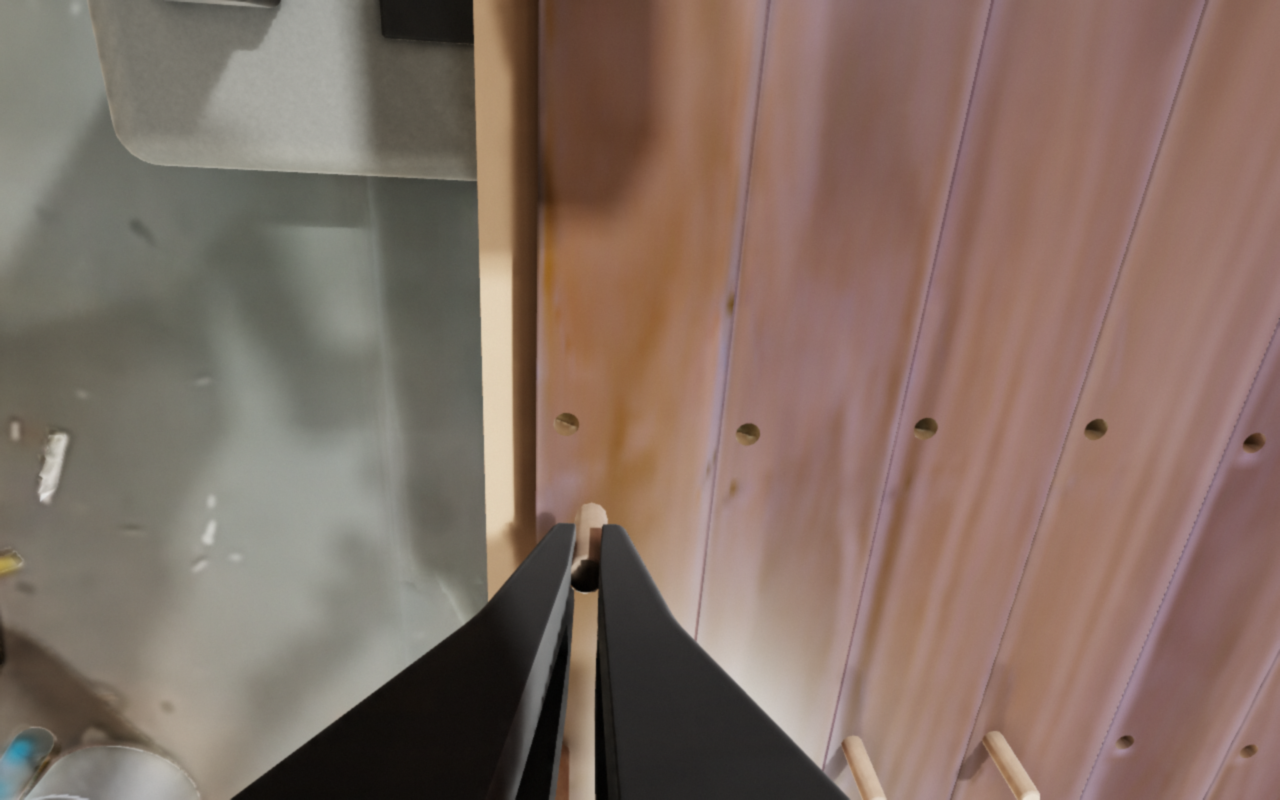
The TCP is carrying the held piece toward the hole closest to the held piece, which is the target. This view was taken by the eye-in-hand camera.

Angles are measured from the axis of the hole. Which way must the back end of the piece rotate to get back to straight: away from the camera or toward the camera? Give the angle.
Away from the camera, 17°
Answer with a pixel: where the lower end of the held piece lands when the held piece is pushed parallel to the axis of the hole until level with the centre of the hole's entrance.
(588, 438)
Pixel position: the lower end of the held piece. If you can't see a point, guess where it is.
(591, 517)
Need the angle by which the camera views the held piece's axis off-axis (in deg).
15
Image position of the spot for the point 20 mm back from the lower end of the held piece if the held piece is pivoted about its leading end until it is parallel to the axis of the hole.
(593, 588)
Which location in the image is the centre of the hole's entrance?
(566, 424)
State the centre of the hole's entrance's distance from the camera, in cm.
16.0 cm
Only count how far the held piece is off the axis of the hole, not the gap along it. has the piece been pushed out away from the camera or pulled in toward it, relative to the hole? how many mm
pushed out away from the camera, 3.4 mm
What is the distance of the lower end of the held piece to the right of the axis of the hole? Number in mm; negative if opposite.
4.8
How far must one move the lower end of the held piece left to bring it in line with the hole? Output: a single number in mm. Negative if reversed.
4.8
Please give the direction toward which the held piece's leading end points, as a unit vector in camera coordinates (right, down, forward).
[-0.04, -0.11, 0.99]
